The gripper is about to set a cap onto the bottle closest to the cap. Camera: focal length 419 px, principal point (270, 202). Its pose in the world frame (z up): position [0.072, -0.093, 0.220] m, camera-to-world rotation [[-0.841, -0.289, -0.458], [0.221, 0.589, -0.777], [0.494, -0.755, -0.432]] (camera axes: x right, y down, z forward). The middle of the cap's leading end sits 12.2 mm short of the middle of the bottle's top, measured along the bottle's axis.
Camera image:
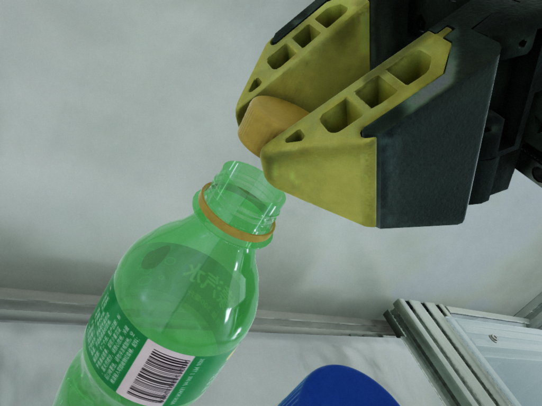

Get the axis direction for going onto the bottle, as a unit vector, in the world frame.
[0.00, 0.00, -1.00]
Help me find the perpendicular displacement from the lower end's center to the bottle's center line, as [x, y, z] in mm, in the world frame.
[3.8, 7.3, 0.0]
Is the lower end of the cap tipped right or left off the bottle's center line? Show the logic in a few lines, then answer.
Lower end at (276, 147)
10 mm back along its center line: (289, 123)
If it were straight, that would be at (291, 123)
The difference has a component of 2.6 px left
At about 2.93 px/mm, that's 2.6 / 2.93 = 0.9 mm
Its top leans asin(0.9 / 10) = 5° that way, so its lower end points right
Answer: right
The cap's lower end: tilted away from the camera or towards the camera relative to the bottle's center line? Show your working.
If it were straight, the cap would be seen about 71° from end-on
It's seen about 68° from end-on
Its top leans 71 - 68 = 3° towards the camera, so its lower end points away from the camera
Answer: away
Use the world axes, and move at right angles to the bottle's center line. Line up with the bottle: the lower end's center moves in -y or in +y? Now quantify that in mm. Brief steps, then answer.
Move right ≈ -0.1 mm, along [-0.89, 0.45, 0.00]
Move away from the camera ≈ -8.2 mm, along [-0.45, -0.89, 0.00]
y: -0.1 × 0.45 + -8.2 × -0.89 = 7.3 mm
Answer: +y, 7.3 mm
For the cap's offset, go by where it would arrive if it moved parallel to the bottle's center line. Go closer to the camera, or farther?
Closer.
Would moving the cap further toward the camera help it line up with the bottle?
Yes
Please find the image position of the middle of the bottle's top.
(255, 182)
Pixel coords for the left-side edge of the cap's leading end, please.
(238, 128)
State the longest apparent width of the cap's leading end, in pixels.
86 px
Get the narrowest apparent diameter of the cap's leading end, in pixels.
32 px
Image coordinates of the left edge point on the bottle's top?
(224, 163)
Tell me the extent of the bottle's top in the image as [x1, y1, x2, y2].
[223, 160, 285, 206]
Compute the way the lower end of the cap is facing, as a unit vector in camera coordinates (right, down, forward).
[-0.41, 0.77, 0.49]
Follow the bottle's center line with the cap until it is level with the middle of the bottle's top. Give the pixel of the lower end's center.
(260, 174)
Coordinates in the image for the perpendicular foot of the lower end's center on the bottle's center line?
(272, 154)
